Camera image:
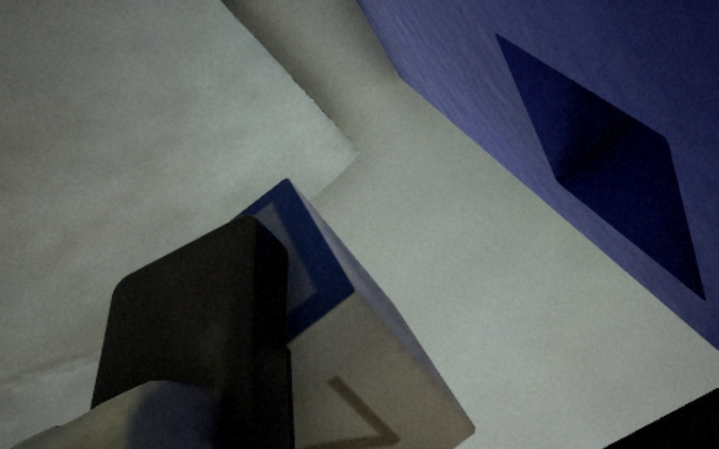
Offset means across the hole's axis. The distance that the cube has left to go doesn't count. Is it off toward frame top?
Yes
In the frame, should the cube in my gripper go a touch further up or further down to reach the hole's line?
down
